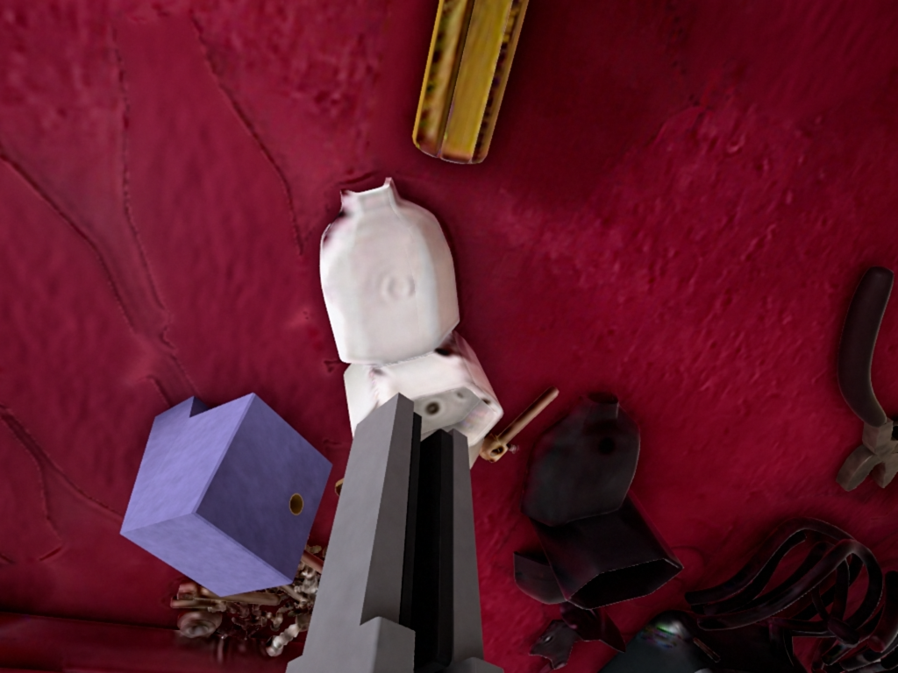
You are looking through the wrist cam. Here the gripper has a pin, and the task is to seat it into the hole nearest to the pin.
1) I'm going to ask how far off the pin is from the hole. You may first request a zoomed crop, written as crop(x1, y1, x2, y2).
crop(200, 410, 360, 570)
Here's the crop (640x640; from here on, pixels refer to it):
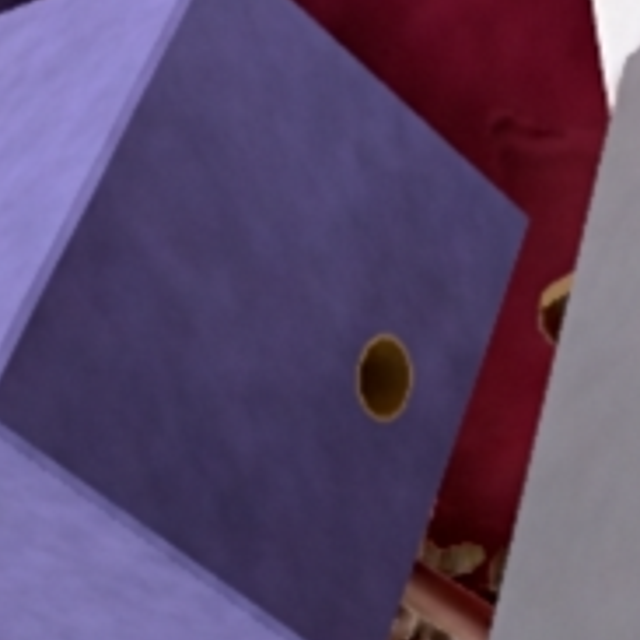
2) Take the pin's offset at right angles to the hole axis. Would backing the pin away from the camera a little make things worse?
No
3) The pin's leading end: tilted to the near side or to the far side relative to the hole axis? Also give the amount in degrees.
Far side, 3°
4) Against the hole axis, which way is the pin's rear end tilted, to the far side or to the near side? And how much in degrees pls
Near side, 3°
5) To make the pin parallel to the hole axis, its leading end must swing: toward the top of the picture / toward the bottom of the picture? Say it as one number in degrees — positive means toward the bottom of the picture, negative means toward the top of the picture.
-11
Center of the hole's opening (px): (384, 377)
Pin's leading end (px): (553, 322)
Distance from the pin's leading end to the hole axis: 6.6 mm
